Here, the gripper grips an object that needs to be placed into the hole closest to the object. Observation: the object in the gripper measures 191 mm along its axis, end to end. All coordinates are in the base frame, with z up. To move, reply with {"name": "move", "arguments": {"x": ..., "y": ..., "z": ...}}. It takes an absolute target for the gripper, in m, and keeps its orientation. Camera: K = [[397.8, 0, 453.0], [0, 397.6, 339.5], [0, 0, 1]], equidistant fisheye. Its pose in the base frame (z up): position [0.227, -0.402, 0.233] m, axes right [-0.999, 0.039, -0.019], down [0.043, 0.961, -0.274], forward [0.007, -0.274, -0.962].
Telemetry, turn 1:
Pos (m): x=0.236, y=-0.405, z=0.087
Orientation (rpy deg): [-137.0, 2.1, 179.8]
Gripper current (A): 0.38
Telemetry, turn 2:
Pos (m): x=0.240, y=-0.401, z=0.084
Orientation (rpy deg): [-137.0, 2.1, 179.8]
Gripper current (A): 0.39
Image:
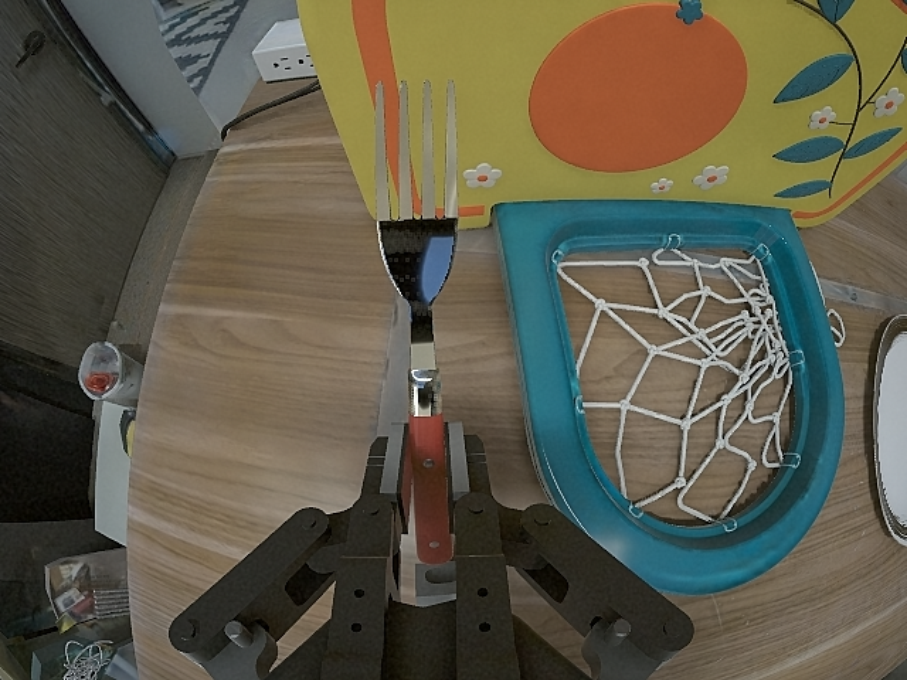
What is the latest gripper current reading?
0.39 A
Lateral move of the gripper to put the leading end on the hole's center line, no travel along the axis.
{"name": "move", "arguments": {"x": 0.238, "y": -0.403, "z": 0.080}}
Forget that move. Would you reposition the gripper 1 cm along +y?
{"name": "move", "arguments": {"x": 0.240, "y": -0.391, "z": 0.084}}
